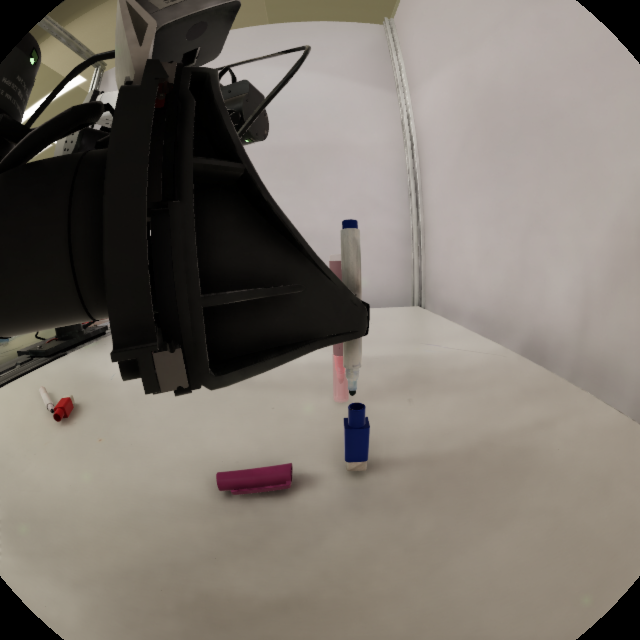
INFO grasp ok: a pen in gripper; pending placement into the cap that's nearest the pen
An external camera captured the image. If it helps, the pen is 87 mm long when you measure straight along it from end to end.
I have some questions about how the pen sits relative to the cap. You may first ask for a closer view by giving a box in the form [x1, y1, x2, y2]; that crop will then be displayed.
[300, 330, 400, 430]
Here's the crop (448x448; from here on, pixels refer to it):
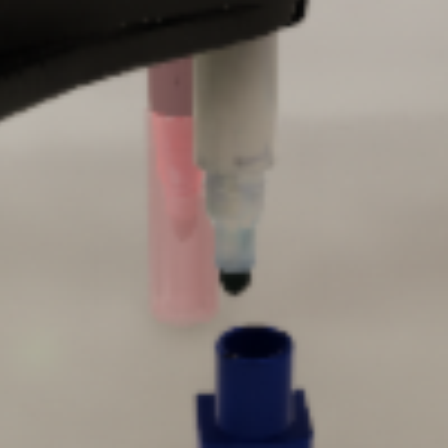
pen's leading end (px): (235, 293)
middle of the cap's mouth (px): (254, 342)
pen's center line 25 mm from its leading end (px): (235, 80)
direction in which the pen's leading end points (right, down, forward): [0.03, 0.99, 0.12]
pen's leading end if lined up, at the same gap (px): (254, 302)
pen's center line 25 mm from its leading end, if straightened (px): (233, 86)
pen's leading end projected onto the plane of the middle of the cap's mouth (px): (235, 333)
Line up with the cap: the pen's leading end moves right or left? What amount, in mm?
right, 2.2 mm
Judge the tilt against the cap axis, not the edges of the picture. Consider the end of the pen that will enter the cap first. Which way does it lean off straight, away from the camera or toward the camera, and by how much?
Toward the camera, 5°
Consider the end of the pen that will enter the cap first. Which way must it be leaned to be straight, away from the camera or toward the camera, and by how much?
Away from the camera, 5°
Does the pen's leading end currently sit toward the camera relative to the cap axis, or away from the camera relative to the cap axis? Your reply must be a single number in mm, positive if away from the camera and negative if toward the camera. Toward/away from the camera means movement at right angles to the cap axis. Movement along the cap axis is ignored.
2.3
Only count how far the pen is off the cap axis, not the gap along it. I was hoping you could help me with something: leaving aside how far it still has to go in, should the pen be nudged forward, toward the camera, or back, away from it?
forward
